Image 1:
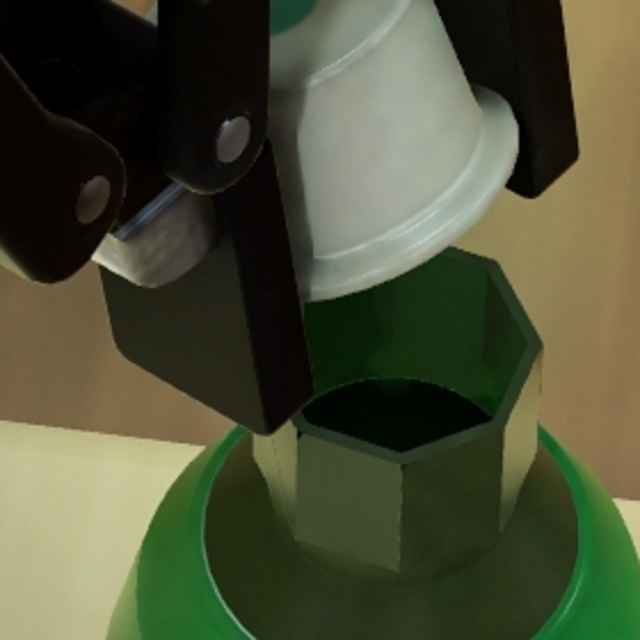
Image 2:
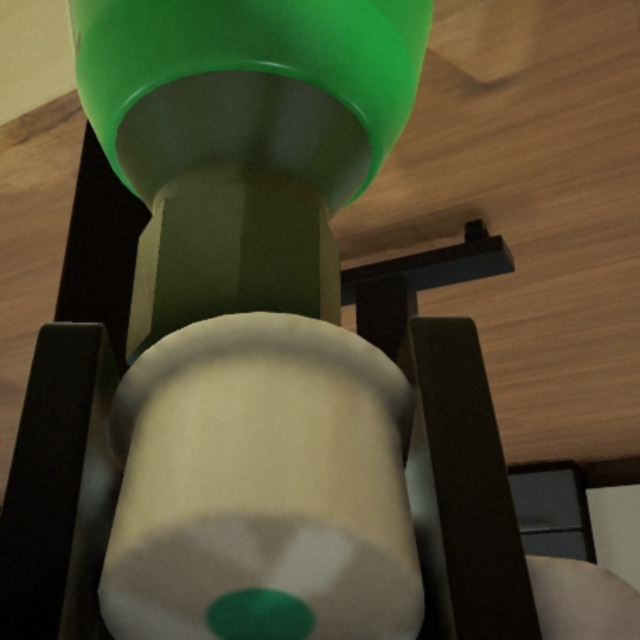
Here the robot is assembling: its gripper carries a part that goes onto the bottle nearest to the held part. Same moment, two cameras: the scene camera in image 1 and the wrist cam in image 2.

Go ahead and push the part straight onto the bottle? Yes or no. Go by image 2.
No. Tilt the part's tail end 27° farther from the camera, pivoting on its leading end. Move the part 4.3 mm left and 10.4 mm farther from the camera. Then slide it straight on.
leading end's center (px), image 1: (352, 192)
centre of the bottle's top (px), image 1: (398, 345)
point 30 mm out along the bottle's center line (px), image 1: (403, 168)
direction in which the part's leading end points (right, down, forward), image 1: [0.31, 0.76, 0.57]
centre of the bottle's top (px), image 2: (233, 367)
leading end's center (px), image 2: (266, 433)
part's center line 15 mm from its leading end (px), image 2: (261, 542)
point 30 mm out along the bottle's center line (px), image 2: (222, 604)
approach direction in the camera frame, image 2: [0.03, -0.90, 0.44]
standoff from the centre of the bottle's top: 12.2 mm
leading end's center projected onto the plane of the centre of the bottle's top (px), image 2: (268, 337)
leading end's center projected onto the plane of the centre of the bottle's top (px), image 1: (351, 263)
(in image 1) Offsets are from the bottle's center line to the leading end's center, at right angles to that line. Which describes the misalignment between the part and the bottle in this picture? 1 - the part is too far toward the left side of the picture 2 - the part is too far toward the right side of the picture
1
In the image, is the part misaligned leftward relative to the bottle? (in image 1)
Yes
